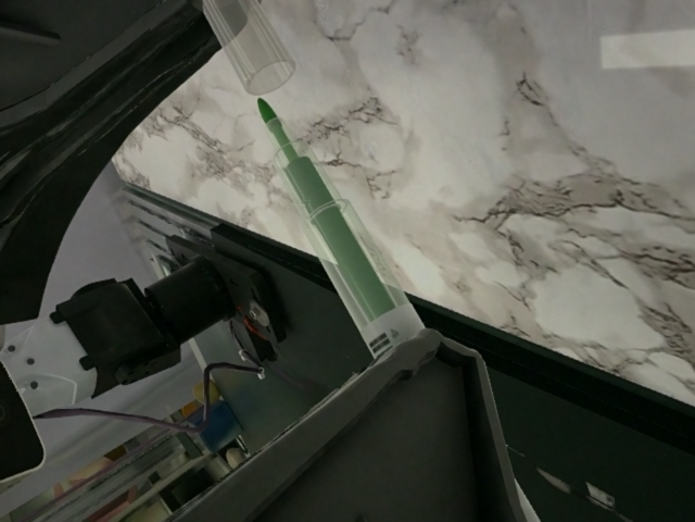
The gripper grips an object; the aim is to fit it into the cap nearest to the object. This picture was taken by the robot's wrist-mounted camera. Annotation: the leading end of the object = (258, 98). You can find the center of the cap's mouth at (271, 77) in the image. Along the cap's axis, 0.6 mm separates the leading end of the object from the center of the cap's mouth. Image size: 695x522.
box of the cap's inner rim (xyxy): [250, 61, 291, 92]
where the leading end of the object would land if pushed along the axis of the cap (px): (257, 95)
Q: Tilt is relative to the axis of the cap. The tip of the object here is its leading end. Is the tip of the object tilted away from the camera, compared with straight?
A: Yes
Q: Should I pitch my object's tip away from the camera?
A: No.
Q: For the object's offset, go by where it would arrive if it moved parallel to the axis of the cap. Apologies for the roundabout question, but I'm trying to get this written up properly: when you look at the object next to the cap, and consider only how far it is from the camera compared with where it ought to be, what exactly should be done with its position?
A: Move it closer to the camera
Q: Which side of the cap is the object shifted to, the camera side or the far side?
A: The far side, 3 mm.
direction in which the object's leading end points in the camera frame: [-0.48, -0.84, 0.26]
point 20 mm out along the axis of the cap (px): (324, 168)
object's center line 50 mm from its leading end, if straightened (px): (392, 328)
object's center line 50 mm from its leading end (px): (390, 326)
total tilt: 7°
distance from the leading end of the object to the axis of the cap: 5 mm
